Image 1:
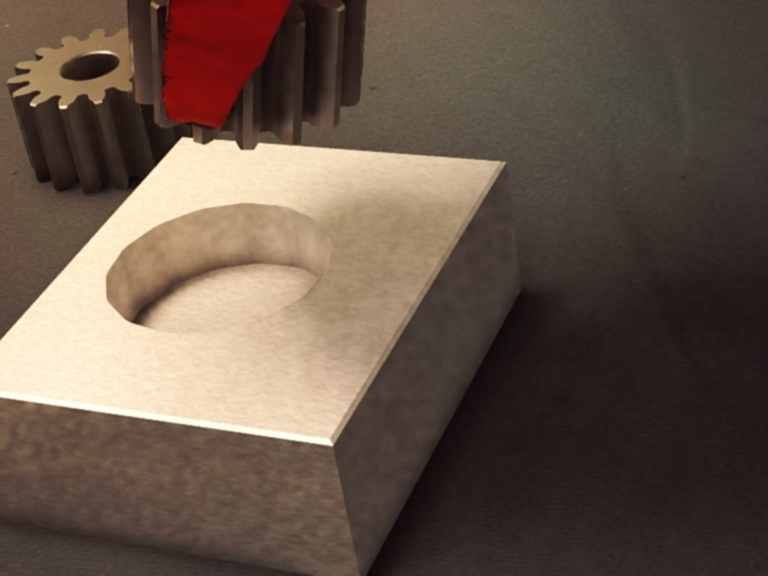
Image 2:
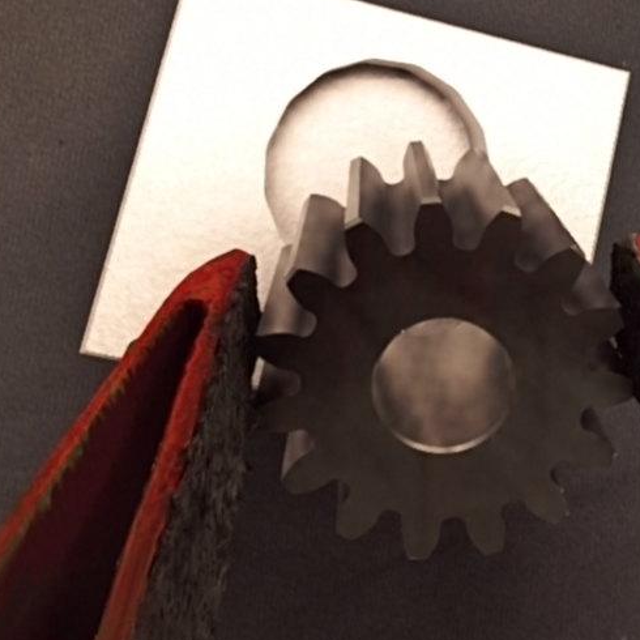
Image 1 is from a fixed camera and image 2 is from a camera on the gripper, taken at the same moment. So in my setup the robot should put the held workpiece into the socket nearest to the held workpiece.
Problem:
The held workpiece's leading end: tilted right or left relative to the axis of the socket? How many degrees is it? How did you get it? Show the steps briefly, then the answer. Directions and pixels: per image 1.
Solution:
Leading end at (246,80)
10 mm back along its center line: (247,34)
If it were straight, that would be at (236,31)
The difference has a component of 9.6 px right
At about 5.58 px/mm, that's 9.6 / 5.58 = 1.7 mm
Its back end leans asin(1.7 / 10) = 10° that way, so its leading end points left
Final answer: Left, 10°
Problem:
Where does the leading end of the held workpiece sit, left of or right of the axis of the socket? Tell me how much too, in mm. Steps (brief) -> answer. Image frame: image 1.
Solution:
Leading end at (246,80), socket at (218,264)
Gap along the axis ≈ 39.1 mm
Pushed straight in, it lands at (284,257)
Its miss has a component of 65.9 px right
Scale that way ≈ 5.13 px/mm
Offset = 65.9 / 5.13 = 12.8 mm
Final answer: Right, 12.8 mm
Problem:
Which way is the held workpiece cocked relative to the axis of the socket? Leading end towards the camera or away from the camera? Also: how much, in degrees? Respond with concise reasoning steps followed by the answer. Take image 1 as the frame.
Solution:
If it were straight, the held workpiece would be seen about 64° from end-on
It's seen about 54° from end-on
Its back end leans 64 - 54 = 10° towards the camera, so its leading end points away from the camera
Final answer: Away, 10°
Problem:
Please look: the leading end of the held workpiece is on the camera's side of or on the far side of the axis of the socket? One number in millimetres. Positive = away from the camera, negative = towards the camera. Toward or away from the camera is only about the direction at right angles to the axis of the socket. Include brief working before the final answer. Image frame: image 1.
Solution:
Leading end at (246,80), socket at (218,264)
Gap along the axis ≈ 39.1 mm
Pushed straight in, it lands at (284,257)
Its miss has a component of 6.9 px towards the camera
Scale that way ≈ 2.73 px/mm
Offset = 6.9 / 2.73 = 2.5 mm
Final answer: -2.5
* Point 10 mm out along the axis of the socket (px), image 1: (208,222)
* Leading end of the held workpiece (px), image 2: (425,284)
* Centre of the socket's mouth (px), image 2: (379,172)
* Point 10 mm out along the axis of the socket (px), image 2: (386,176)
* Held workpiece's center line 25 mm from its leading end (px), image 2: (443,384)
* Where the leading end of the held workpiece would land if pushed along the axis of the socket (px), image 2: (387,240)
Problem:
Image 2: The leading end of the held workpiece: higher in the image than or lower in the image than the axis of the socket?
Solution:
Lower
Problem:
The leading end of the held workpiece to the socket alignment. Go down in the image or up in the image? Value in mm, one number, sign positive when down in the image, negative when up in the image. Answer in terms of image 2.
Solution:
-13.0
